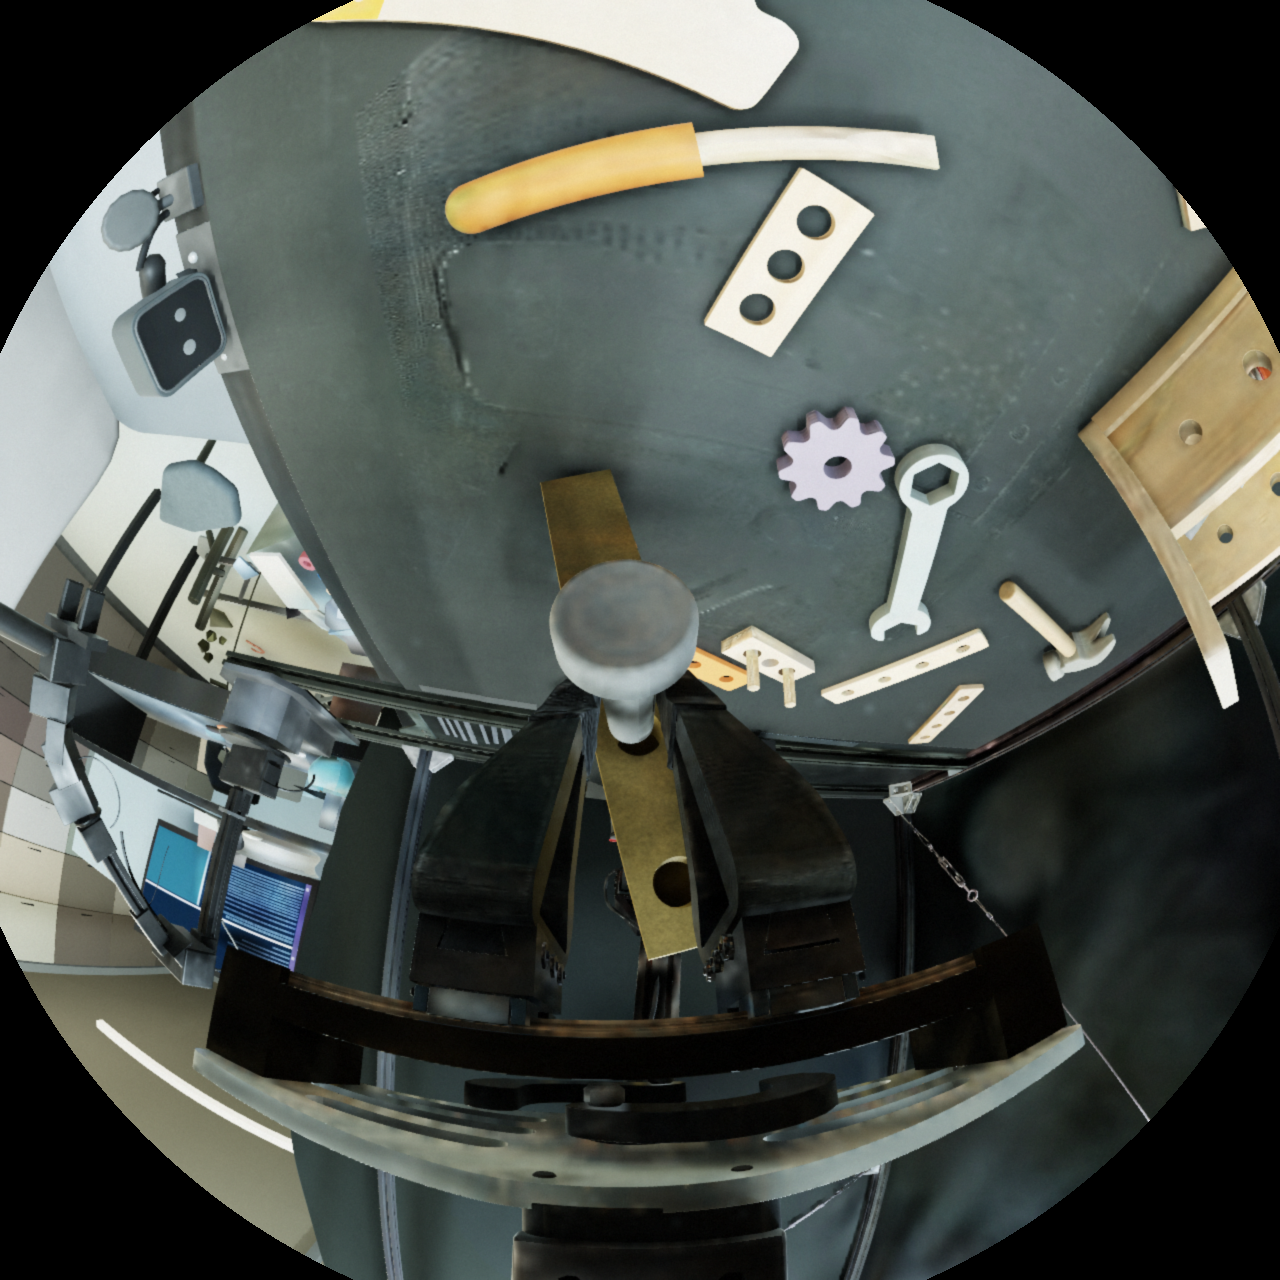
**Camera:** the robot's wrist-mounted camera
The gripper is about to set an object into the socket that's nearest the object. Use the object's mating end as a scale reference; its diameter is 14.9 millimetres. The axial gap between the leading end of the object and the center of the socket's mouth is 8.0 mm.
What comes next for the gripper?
Swing the object's rear end 4° nearer to the camera, pivoting on its leading end. Move the object 2.2 mm to the right. Then guide it straight in.
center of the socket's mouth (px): [638, 732]
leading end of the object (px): [631, 723]
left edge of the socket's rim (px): [613, 733]
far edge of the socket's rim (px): [637, 709]
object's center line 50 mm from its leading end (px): [624, 626]
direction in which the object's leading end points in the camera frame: [0.01, 0.57, 0.82]
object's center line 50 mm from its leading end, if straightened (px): [626, 640]
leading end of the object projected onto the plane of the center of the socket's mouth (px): [631, 732]
